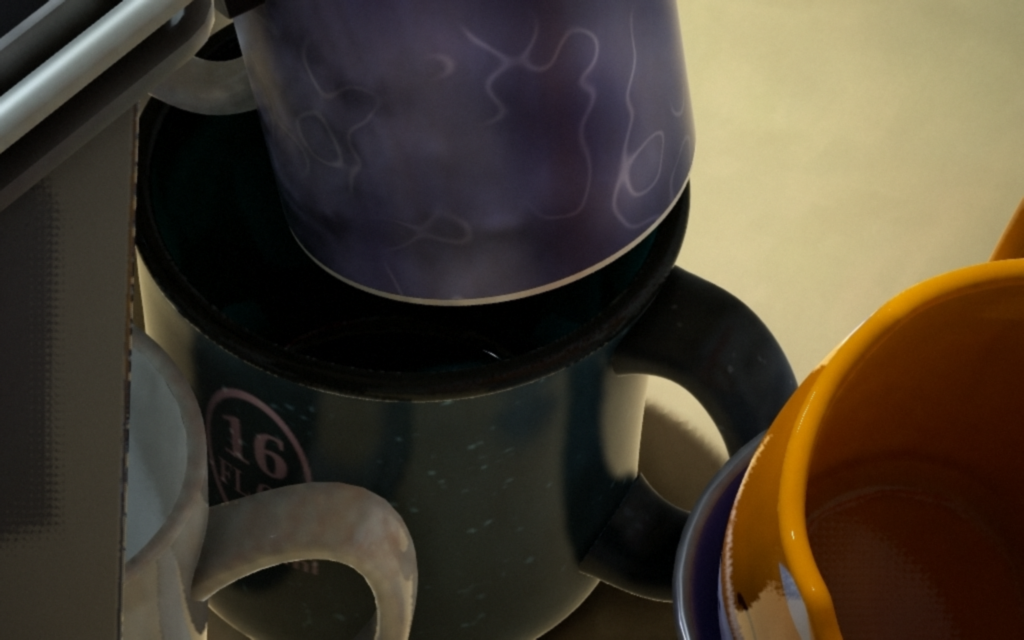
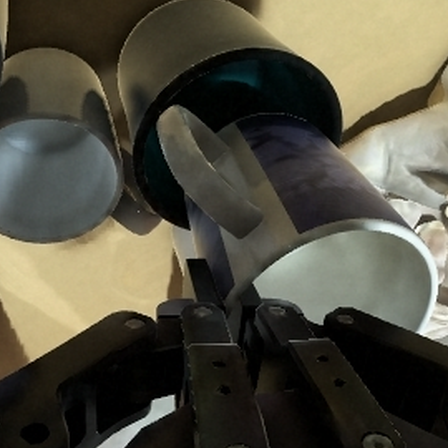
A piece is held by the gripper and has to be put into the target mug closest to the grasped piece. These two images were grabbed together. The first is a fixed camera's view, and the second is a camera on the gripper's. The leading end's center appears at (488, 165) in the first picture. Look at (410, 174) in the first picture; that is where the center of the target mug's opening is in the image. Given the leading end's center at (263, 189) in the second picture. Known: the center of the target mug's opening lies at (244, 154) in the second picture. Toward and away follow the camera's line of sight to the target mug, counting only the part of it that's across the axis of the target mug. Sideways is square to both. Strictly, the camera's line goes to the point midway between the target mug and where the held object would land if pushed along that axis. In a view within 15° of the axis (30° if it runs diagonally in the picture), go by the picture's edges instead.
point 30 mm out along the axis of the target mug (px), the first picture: (415, 56)
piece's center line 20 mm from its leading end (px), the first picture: (470, 79)
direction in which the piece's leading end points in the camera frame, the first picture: [0.15, 0.73, 0.66]
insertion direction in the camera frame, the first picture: [-0.05, 0.66, 0.75]
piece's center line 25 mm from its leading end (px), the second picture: (278, 216)
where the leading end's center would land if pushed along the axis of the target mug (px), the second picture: (256, 175)
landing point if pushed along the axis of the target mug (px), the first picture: (486, 204)
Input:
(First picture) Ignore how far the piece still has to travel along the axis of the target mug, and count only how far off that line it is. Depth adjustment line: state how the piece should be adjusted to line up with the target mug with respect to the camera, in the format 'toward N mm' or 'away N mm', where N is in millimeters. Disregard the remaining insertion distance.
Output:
away 6.6 mm
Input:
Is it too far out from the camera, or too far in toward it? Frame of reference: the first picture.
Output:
Too far in toward the camera, 6.6 mm.
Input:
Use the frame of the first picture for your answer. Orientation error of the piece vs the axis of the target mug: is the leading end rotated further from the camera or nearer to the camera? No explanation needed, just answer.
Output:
nearer
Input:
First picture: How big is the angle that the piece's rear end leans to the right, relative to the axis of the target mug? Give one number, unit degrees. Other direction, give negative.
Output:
-12
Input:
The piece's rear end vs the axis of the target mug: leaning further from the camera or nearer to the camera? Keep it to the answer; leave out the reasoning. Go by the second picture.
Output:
nearer
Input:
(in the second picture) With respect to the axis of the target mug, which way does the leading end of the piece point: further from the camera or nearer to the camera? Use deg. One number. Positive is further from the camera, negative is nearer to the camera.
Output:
13
